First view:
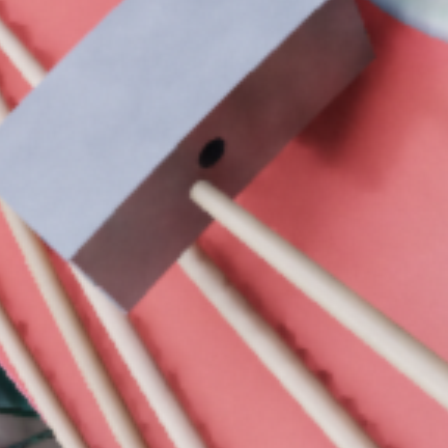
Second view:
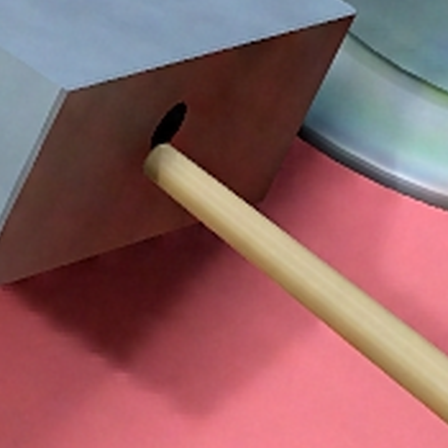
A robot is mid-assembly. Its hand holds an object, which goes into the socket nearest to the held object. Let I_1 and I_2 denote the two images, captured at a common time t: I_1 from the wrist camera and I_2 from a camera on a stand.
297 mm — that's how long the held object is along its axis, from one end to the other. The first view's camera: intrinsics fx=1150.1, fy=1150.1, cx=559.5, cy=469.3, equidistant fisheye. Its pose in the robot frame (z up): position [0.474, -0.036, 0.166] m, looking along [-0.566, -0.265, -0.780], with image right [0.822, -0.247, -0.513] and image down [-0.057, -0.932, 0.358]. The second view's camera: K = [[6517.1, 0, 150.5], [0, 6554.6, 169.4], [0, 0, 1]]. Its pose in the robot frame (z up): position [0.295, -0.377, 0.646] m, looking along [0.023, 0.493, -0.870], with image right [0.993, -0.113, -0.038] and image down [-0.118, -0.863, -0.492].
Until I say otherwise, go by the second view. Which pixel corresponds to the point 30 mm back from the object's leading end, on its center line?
[362, 322]
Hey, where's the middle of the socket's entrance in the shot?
[168, 127]
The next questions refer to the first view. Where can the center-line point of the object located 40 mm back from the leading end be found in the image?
[356, 313]
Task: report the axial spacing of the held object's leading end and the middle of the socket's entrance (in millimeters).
2.2 mm
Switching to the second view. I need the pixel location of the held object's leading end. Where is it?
[152, 155]
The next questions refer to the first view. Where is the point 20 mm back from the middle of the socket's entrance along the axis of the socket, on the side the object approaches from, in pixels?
[283, 209]
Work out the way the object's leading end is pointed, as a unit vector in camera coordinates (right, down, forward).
[-0.78, -0.61, 0.12]
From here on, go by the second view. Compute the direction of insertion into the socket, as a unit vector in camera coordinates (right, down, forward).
[-0.79, -0.52, 0.33]
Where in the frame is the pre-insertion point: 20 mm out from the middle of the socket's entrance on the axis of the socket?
[312, 222]
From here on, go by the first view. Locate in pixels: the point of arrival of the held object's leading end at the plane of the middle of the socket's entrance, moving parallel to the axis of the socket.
[189, 182]
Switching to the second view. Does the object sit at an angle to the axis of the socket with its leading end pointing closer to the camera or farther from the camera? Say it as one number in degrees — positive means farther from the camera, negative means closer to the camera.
-4
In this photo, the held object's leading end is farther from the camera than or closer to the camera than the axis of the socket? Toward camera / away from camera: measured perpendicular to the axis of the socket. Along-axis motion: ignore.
Closer
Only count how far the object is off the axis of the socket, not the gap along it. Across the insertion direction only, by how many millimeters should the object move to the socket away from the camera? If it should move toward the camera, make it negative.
+5.6 mm
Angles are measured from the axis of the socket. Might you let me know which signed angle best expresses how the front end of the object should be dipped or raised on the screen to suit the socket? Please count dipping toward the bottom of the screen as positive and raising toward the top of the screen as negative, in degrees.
+5°
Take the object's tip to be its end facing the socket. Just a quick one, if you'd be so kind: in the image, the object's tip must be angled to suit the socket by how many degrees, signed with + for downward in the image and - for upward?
+5°
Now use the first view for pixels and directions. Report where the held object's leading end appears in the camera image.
[197, 188]
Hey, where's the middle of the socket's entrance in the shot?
[212, 153]
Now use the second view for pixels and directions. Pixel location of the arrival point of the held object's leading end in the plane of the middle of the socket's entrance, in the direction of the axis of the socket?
[136, 145]
